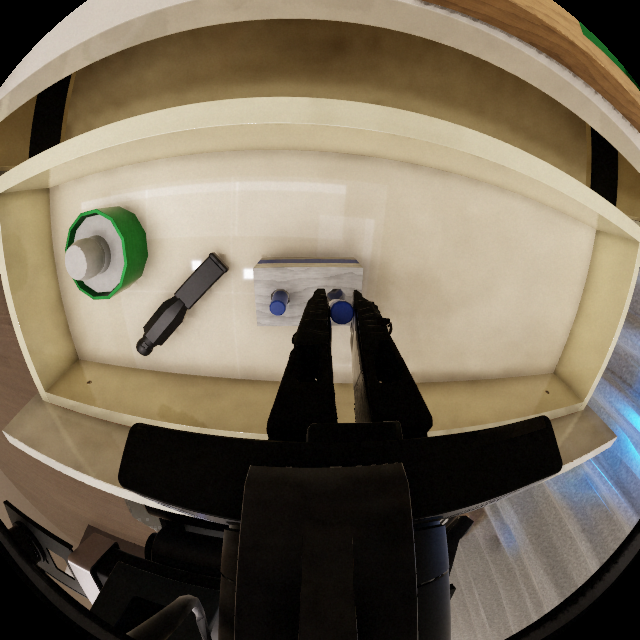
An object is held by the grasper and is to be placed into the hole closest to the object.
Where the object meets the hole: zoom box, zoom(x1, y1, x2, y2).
zoom(280, 280, 380, 380)
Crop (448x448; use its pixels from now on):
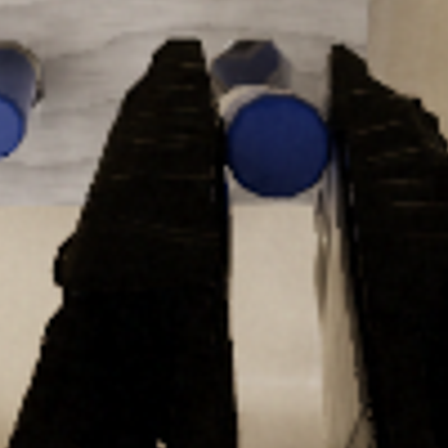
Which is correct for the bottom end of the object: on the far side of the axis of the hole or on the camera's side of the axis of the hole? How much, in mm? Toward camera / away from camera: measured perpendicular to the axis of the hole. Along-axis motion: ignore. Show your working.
Leading end at (249, 123), hole at (251, 78)
Gap along the axis ≈ 17.1 mm
Pushed straight in, it lands at (236, 75)
Its miss has a component of 7.2 px towards the camera
Scale that way ≈ 7.33 px/mm
Offset = 7.2 / 7.33 = 1.0 mm
Answer: camera's side, 1.0 mm
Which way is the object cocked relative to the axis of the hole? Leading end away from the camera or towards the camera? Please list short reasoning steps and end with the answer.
Leading end at (249, 123)
30 mm back along its center line: (266, 137)
If it were straight, that would be at (279, 240)
The difference has a component of 95.3 px towards the camera
At about 9.87 px/mm, that's 95.3 / 9.87 = 9.7 mm
Its back end leans asin(9.7 / 30) = 19° that way, so its leading end points away from the camera
Answer: away
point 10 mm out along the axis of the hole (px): (259, 105)
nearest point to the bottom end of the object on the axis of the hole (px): (265, 127)
